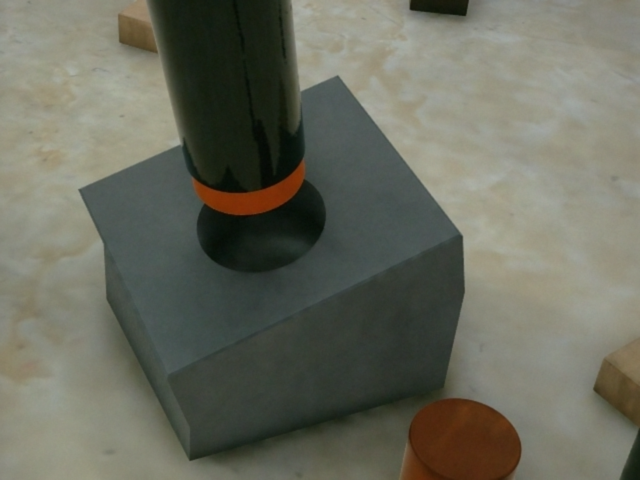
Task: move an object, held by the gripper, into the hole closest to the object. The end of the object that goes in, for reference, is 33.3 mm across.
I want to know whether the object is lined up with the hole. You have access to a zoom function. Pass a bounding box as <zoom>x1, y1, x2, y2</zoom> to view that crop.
<zoom>60, 0, 430, 370</zoom>
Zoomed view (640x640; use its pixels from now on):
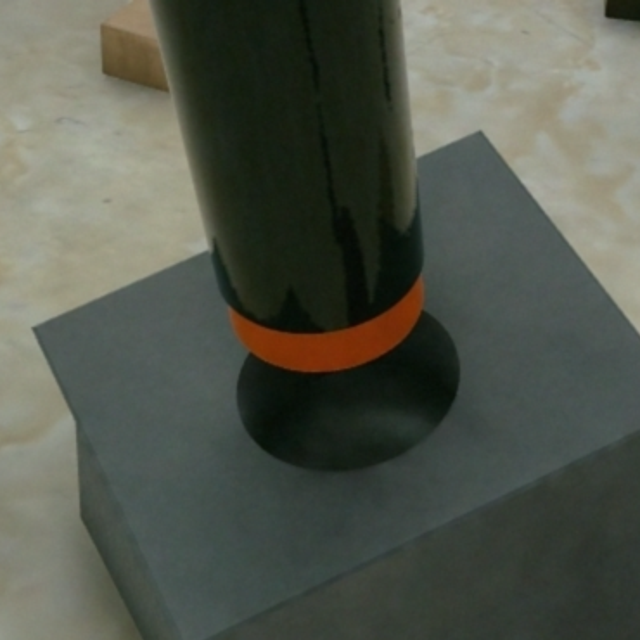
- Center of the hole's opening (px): (347, 379)
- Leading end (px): (327, 306)
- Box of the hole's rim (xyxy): [237, 294, 459, 471]
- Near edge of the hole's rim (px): (371, 466)
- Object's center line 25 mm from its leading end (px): (307, 186)
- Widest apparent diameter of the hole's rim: 227 px
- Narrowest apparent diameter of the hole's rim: 172 px
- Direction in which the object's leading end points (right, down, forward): [0.07, 0.68, 0.73]
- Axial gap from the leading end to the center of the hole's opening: 12.1 mm
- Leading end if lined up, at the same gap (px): (334, 332)
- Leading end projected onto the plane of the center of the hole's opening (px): (340, 354)
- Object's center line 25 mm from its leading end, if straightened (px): (297, 196)

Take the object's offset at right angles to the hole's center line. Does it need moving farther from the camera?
No.

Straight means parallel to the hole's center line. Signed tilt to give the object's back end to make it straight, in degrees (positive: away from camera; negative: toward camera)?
-4.1°

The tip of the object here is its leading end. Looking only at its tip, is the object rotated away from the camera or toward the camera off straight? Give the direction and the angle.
Toward the camera, 4.1°
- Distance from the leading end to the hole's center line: 5.8 mm
